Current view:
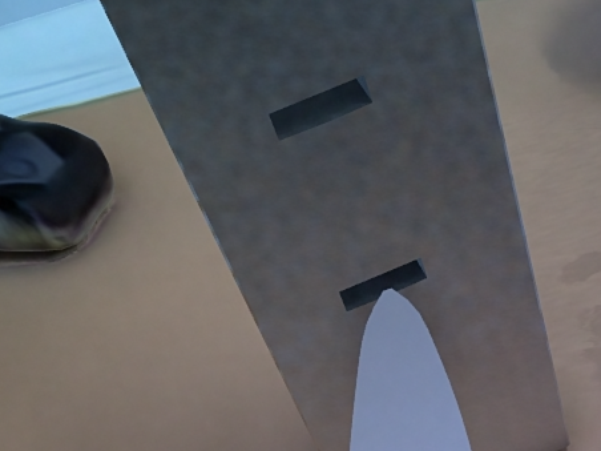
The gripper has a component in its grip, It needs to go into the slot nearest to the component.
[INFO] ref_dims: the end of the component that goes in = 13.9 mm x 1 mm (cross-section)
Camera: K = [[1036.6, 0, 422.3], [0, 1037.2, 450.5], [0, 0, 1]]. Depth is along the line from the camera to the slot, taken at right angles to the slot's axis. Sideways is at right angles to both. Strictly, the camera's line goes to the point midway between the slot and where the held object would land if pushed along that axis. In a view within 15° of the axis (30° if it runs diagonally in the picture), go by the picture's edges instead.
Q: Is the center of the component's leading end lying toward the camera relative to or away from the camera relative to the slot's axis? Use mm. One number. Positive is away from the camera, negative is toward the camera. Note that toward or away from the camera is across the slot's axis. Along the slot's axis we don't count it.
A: -10.0
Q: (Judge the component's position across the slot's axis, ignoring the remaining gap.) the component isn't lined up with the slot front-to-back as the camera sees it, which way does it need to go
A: back, away from the camera
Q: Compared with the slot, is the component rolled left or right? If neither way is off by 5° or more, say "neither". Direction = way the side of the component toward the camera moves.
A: Right
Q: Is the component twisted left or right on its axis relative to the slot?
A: Right
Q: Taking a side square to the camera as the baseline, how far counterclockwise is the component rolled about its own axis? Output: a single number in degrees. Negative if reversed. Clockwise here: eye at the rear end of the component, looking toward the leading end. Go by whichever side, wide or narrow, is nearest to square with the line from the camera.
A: 1
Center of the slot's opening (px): (383, 285)
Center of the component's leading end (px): (388, 290)
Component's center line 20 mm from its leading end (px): (397, 354)
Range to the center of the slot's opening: 22.1 cm
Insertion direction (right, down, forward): [-0.31, -0.65, 0.69]
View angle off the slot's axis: 37°
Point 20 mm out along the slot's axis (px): (412, 339)
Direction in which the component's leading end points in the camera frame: [-0.10, -0.68, 0.72]
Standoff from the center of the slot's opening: 15.6 mm
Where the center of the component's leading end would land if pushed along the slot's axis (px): (366, 249)
